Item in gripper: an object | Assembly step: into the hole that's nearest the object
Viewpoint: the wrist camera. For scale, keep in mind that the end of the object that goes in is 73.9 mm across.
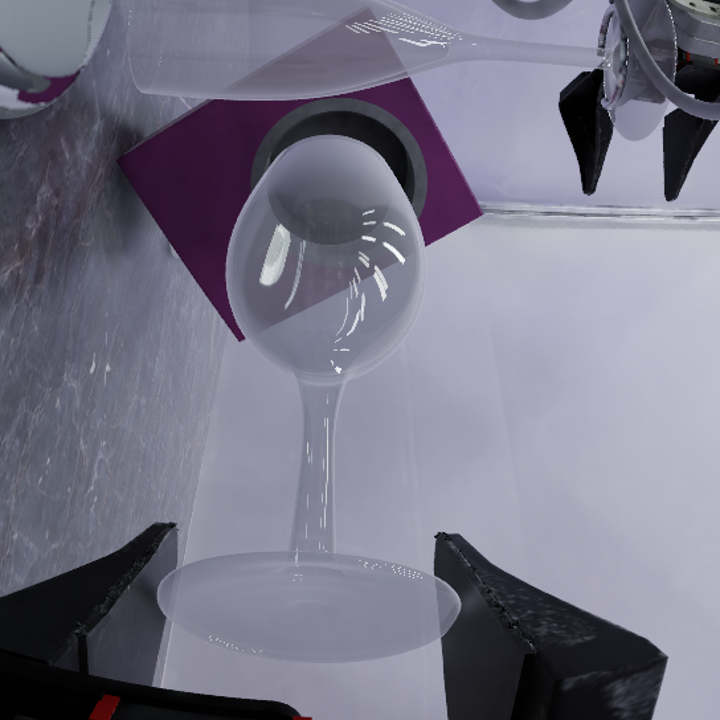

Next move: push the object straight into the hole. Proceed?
No. Tilt the object's rear end 14.0 degrees closer to the camera, pivoting on its leading end. Move the object 5 mm right and 4 mm farther from the camera. Then slide it straight in.
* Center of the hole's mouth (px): [339, 185]
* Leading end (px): [329, 193]
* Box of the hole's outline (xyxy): [263, 110, 414, 256]
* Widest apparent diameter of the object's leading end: 133 px
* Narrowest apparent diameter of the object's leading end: 113 px
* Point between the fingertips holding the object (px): [305, 580]
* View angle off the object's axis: 31.3 degrees
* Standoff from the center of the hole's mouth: 26 mm
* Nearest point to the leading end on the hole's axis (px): [339, 201]
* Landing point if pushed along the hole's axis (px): [330, 178]
